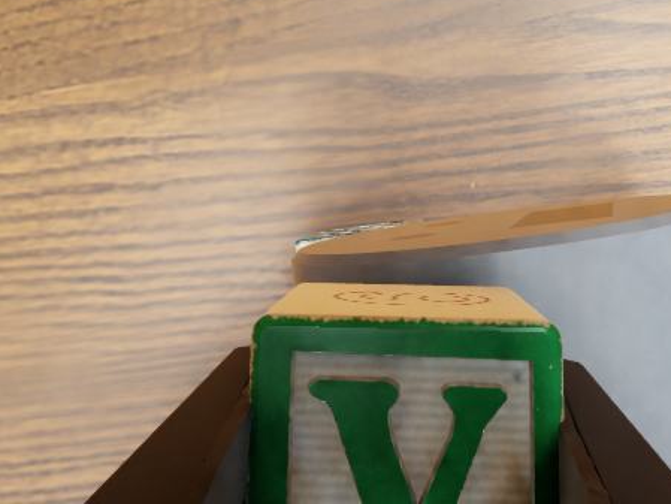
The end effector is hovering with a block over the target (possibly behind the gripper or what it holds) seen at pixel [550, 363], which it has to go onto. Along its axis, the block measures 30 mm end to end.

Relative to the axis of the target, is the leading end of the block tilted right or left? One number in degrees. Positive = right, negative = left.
-1
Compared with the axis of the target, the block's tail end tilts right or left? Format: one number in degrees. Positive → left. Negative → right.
-1
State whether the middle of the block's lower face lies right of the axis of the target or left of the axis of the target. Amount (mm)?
19.5 mm left
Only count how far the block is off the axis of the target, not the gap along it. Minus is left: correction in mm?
19.5 mm
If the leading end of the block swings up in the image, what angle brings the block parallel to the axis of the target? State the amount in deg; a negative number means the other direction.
+1
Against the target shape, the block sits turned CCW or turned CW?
CW
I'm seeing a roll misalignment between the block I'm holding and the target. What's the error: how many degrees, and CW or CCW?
9° CW
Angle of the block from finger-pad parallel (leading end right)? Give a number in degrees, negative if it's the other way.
0
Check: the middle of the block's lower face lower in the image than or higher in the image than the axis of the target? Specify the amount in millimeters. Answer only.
4.2 mm lower
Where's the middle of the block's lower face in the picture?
[402, 402]
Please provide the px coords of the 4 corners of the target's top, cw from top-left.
[466, 248], [594, 231], [639, 483], [505, 499]
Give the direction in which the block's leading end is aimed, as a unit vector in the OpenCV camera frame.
[0.05, 0.15, 0.99]
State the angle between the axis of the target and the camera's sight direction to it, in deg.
15
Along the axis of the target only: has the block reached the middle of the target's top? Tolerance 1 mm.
No
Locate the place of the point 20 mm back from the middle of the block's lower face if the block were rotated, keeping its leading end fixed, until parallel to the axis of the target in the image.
[401, 455]
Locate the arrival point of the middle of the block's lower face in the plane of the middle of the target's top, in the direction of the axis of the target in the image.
[402, 394]
